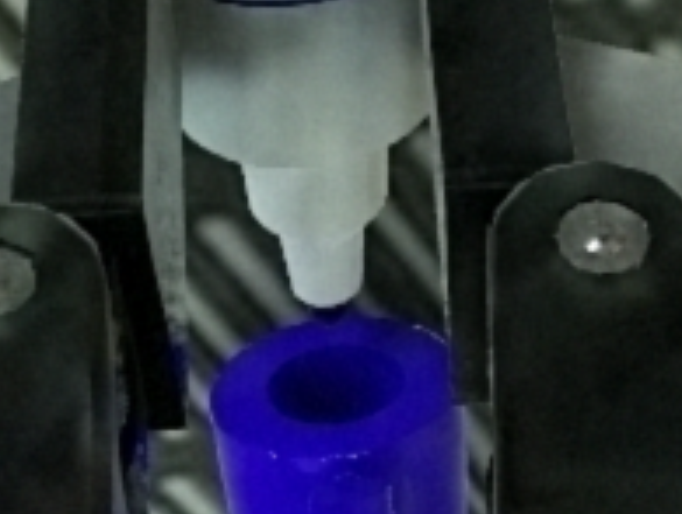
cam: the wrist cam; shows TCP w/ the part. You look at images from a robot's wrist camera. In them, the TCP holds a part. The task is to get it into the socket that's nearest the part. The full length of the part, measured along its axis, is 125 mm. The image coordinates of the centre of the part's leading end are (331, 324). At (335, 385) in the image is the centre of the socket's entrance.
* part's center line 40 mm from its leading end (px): (305, 73)
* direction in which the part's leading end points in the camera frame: [0.03, 0.57, 0.82]
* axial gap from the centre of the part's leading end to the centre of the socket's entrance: 3.9 mm
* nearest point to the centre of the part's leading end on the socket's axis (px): (332, 356)
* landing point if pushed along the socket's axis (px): (334, 353)
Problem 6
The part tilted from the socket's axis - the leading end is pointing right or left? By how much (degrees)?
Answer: 0°
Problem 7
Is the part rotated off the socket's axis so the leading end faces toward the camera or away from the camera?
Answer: away
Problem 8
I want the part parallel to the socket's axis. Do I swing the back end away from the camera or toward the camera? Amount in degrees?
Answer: away, 13°
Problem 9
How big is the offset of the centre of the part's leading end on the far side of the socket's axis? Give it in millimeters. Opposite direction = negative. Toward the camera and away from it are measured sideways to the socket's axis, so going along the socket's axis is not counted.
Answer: +3.7
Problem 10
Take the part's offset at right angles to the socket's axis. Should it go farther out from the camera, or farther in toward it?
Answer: Farther in toward the camera, 3.7 mm.
